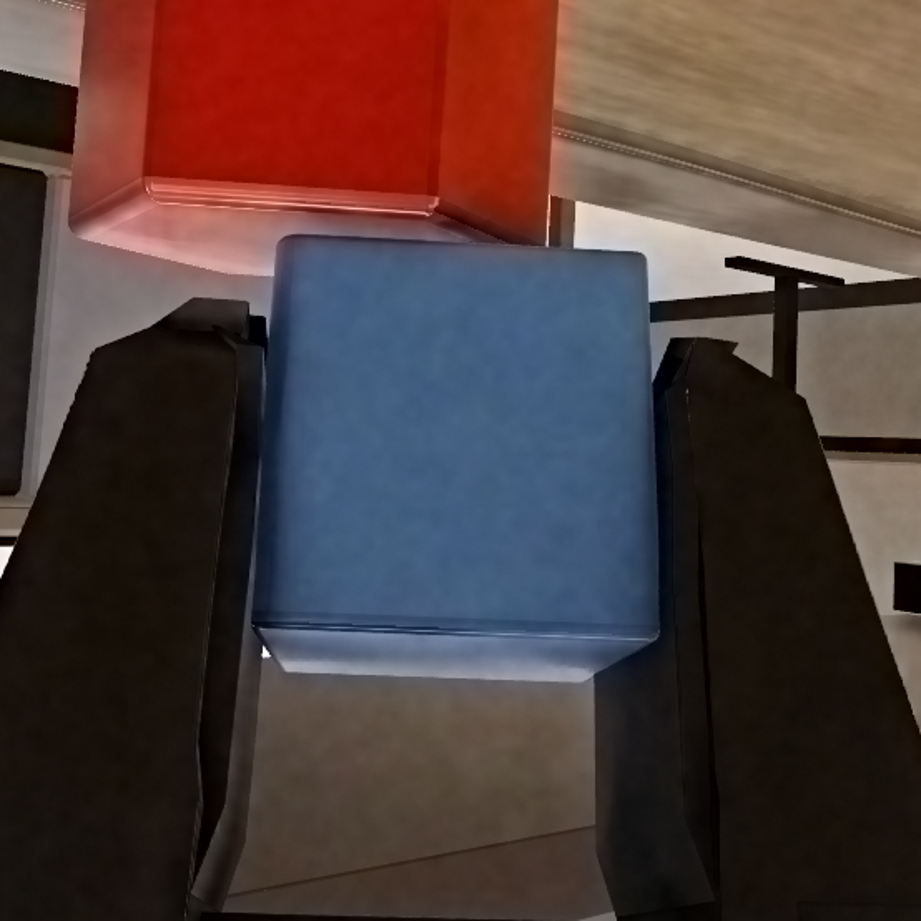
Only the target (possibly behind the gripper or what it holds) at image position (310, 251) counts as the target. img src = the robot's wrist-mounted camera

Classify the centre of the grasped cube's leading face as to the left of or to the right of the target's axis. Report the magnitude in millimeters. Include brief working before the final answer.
Leading end at (451, 314), target at (310, 251)
Gap along the axis ≈ 5.2 mm
Pushed straight on, it lands at (455, 255)
Its miss has a component of 144.8 px to the right
Scale that way ≈ 11.45 px/mm
Offset = 144.8 / 11.45 = 12.6 mm
Final answer: right, 12.6 mm
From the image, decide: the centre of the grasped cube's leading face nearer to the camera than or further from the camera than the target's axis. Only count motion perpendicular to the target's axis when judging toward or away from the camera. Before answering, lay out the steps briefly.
Leading end at (451, 314), target at (310, 251)
Gap along the axis ≈ 5.2 mm
Pushed straight on, it lands at (455, 255)
Its miss has a component of 5.5 px nearer to the camera
Scale that way ≈ 1.85 px/mm
Offset = 5.5 / 1.85 = 3.0 mm
Final answer: nearer
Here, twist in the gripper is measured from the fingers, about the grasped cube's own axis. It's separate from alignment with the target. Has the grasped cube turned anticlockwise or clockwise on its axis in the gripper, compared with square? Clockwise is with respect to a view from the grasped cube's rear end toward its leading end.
anticlockwise
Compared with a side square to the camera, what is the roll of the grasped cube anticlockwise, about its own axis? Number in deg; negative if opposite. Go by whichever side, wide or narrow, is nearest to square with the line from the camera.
-3
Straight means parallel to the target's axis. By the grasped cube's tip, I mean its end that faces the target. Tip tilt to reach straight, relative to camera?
16° toward the camera.
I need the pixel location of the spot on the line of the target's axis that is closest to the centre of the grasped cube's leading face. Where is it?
(306, 309)
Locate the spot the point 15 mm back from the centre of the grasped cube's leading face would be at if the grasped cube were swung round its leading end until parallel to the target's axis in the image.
(442, 489)
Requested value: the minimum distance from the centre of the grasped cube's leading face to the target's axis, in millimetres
13.0 mm
